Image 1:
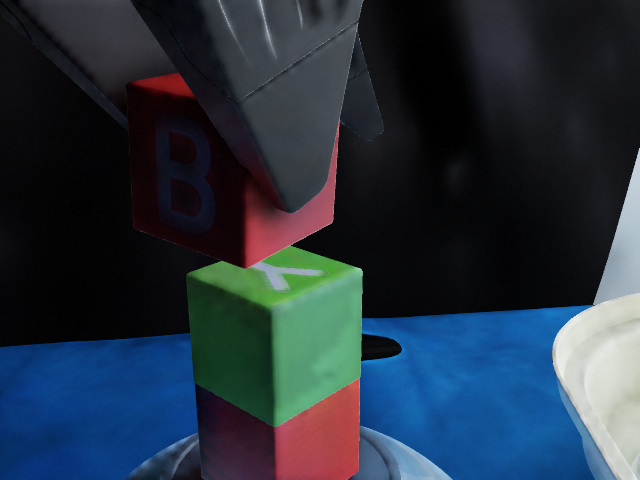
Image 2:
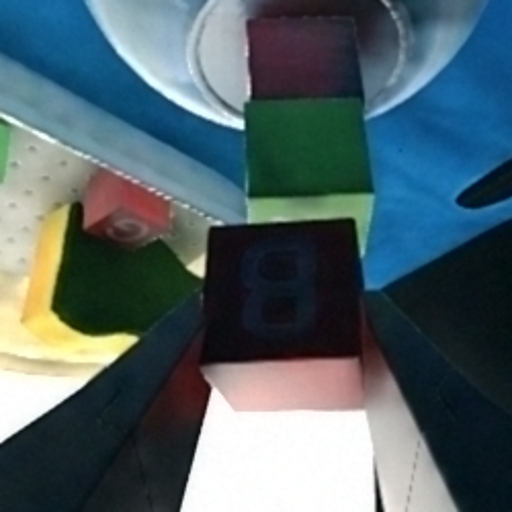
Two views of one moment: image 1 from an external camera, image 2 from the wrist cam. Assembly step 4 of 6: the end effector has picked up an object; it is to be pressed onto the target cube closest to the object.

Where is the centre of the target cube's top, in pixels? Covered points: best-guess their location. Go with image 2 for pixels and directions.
[309, 232]
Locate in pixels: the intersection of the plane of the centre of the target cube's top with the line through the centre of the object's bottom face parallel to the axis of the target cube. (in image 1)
[239, 297]
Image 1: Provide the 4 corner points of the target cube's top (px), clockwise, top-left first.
[184, 272], [276, 240], [364, 268], [272, 309]
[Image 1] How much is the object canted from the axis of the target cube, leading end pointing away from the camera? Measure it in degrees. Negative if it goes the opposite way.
4
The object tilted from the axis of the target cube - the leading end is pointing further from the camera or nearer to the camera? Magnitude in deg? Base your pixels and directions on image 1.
further, 4°
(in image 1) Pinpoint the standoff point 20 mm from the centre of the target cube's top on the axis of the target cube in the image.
[272, 187]
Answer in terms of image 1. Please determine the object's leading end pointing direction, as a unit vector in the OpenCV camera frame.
[-0.05, 0.91, 0.40]
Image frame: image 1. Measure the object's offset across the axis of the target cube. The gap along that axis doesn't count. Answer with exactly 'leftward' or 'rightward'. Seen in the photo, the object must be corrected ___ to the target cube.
rightward
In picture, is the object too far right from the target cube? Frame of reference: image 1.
No
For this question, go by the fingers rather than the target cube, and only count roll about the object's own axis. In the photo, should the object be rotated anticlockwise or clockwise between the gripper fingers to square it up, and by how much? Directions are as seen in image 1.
It should be rotated 8° clockwise between the fingers.
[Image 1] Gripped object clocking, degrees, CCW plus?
+8°
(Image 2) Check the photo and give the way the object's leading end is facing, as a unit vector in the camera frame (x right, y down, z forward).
[0.00, -0.89, 0.46]
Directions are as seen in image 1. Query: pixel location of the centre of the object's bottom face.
[235, 226]
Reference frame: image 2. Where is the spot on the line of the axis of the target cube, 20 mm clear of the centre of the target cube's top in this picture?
[316, 305]
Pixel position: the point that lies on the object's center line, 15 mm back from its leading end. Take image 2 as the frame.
[290, 321]
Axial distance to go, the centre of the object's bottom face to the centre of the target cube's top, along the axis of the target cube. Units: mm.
16 mm
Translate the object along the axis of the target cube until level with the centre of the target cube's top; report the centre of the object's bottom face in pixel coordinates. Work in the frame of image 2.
[287, 195]
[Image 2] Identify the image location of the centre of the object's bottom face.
[292, 258]
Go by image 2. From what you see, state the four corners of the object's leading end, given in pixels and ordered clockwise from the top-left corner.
[207, 223], [355, 214], [365, 287], [240, 293]
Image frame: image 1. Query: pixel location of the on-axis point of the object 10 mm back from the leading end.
[236, 180]
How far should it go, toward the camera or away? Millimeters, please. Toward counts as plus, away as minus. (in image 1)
-14 mm
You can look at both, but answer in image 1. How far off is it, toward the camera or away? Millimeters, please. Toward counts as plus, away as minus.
+14 mm
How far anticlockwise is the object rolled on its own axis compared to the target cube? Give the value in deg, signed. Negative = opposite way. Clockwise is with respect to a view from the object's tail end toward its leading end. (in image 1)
9
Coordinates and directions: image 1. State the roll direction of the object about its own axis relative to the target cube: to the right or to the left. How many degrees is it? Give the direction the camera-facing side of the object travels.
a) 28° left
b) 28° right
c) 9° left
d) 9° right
d
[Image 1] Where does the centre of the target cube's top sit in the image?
[274, 270]
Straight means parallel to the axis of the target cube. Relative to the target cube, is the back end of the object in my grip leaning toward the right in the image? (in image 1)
Yes
